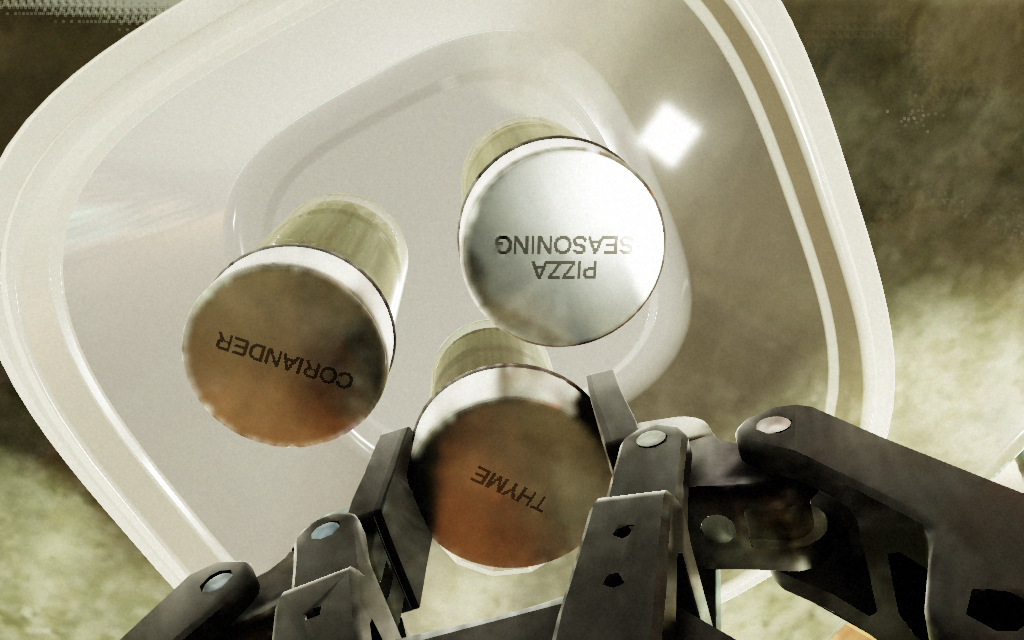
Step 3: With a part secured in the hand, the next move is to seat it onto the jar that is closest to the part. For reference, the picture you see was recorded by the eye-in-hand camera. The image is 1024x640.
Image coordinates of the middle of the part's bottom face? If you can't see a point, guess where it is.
(510, 450)

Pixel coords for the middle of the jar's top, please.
(506, 513)

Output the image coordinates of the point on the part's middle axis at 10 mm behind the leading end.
(510, 476)

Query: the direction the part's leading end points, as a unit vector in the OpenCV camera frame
[-0.01, -0.39, 0.92]

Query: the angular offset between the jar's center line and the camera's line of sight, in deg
36

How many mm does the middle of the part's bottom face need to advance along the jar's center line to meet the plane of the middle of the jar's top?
5.3 mm

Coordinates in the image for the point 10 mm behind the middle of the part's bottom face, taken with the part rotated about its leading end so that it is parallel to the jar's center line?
(513, 474)

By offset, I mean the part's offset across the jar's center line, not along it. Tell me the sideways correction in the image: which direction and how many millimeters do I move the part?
Left, 2.7 mm

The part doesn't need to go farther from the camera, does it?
Yes, it does.

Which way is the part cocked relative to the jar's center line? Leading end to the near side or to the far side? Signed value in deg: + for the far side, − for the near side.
-2

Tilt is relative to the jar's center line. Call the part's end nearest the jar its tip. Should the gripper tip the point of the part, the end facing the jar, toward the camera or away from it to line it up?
Away from it
